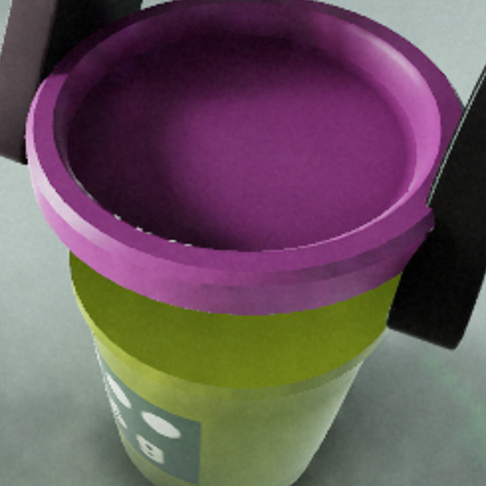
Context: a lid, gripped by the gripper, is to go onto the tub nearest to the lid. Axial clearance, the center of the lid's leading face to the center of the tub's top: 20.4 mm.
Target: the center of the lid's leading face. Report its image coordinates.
(233, 145)
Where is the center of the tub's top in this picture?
(230, 243)
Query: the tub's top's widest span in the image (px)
340
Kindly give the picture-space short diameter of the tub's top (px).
251
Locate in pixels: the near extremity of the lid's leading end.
(227, 318)
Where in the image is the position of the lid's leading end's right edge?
(456, 153)
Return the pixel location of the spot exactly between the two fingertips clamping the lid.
(207, 242)
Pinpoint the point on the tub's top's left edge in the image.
(69, 235)
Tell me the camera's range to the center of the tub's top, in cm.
11.1 cm
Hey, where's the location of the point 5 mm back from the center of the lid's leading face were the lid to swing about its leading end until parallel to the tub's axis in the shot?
(234, 114)
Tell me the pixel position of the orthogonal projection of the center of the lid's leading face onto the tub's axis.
(234, 134)
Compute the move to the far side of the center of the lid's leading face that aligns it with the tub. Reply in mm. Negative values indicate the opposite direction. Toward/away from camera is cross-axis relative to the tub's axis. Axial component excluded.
+2.2
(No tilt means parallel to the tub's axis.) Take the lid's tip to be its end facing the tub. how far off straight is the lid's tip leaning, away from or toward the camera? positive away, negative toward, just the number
+2°
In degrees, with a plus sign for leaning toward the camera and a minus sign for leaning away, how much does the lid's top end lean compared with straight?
+2°
